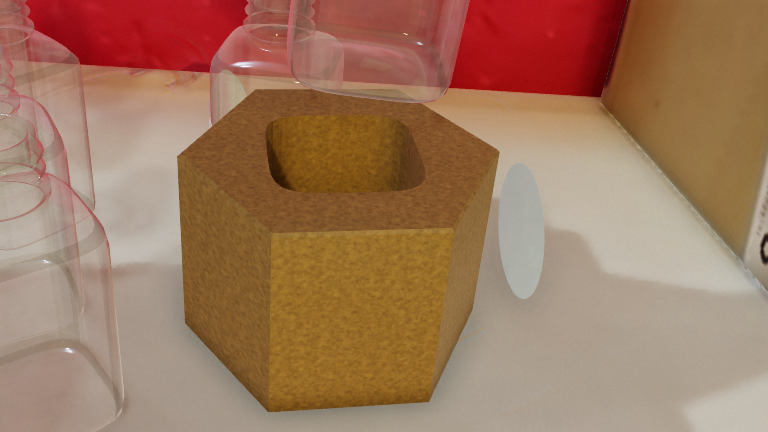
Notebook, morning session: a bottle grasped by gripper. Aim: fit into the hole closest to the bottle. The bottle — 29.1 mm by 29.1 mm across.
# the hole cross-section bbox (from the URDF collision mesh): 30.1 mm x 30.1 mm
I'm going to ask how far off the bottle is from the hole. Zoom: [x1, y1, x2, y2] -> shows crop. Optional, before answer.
[190, 0, 510, 320]
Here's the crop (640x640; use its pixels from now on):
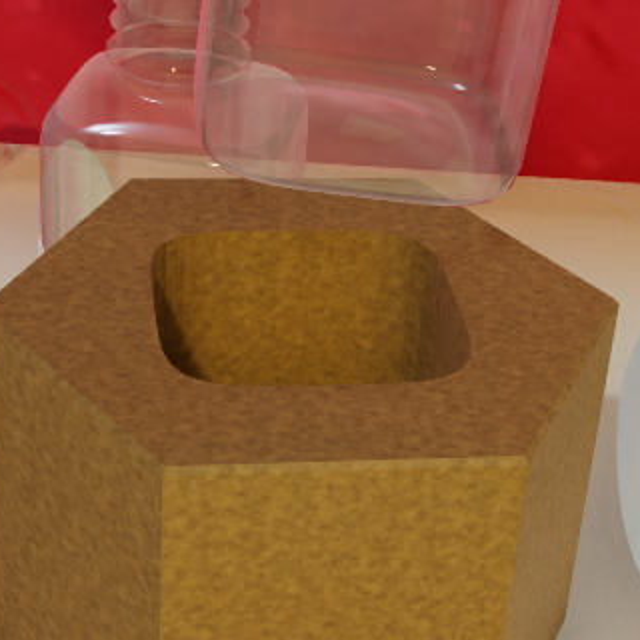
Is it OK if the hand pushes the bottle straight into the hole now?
Not yet. Tilt the bottle's upper end 4.9° left, pivoting on its bottom. Twist it 5.6° counterclockwise, as seen from its upper end. Move the bottle 2.9 mm left and 4.6 mm to the far side. Then push it straight in.
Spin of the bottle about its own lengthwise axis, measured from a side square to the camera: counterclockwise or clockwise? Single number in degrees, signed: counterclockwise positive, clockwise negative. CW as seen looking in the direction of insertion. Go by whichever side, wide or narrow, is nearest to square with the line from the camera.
7.1
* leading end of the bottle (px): (349, 136)
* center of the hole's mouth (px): (307, 302)
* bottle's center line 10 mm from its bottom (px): (367, 32)
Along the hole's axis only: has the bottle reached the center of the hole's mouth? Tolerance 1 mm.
no
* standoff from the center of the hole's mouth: 20.3 mm
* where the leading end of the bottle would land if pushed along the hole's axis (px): (335, 328)
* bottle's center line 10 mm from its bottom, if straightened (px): (357, 31)
